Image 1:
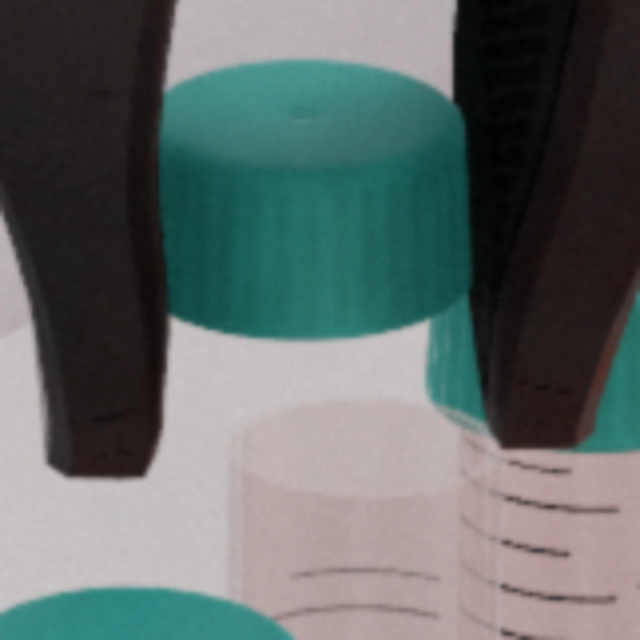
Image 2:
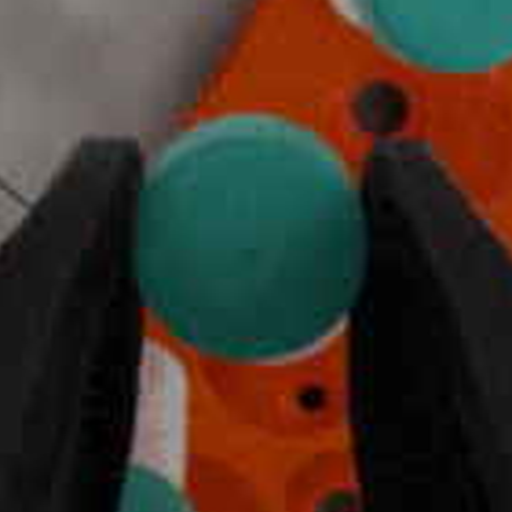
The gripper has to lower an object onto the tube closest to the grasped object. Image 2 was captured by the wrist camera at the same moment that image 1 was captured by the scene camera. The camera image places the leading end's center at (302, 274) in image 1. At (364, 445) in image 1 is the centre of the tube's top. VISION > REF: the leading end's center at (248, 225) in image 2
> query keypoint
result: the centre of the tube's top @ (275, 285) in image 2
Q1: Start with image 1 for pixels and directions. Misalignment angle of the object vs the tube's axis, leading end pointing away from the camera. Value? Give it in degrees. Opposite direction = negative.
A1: 2
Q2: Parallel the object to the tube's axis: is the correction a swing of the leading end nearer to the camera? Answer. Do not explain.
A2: Yes
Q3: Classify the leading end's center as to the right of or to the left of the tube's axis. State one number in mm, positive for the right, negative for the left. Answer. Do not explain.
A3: -4
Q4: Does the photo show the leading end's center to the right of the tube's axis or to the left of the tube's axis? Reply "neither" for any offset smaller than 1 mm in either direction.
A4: Left
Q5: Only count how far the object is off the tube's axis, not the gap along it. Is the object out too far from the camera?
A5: Yes
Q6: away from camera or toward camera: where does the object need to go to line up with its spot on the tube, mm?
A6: toward camera, 7 mm
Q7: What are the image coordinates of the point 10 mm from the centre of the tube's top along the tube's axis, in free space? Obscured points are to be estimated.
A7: (367, 293)
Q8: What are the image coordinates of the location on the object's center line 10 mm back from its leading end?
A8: (302, 124)
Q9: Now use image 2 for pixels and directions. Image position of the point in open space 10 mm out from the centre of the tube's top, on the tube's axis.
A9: (280, 310)
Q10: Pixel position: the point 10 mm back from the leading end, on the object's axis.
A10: (249, 252)
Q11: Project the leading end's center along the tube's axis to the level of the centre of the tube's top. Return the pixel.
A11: (245, 209)
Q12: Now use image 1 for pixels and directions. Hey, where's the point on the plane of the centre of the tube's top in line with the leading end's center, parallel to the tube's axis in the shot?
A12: (300, 400)
